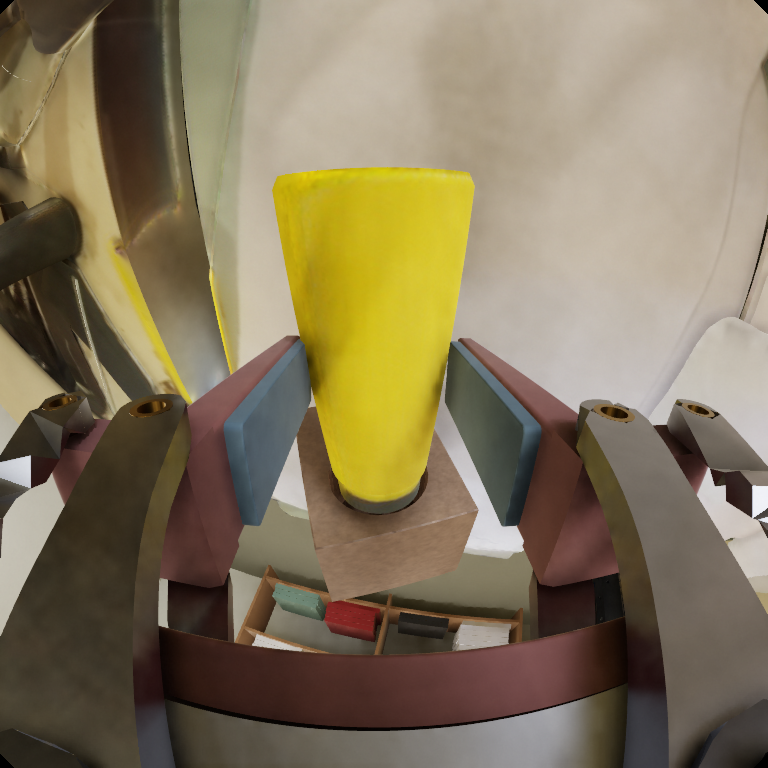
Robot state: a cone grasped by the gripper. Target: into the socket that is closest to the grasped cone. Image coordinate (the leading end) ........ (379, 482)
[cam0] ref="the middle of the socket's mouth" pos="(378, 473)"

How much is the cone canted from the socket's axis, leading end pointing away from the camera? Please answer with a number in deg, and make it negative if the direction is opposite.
-5

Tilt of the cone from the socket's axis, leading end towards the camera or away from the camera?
Towards

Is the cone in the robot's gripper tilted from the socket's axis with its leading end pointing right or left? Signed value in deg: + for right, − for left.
+1

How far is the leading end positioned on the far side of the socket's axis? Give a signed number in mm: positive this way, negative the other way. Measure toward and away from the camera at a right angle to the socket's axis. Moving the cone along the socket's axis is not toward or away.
-13.6

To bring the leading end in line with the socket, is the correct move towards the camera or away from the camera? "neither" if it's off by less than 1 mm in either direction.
Away

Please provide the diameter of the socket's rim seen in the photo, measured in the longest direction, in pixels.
100 px

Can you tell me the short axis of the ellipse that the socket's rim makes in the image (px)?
76 px

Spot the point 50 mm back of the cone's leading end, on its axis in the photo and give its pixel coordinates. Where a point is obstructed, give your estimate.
(376, 374)

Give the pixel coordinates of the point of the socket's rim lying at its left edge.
(328, 473)

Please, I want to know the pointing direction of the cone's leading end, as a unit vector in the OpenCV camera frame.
[0.01, 0.85, 0.52]

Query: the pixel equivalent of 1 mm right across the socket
2.2

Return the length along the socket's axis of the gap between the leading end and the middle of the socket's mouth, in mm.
10.6 mm

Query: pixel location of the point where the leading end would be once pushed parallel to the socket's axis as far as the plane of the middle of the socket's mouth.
(379, 497)
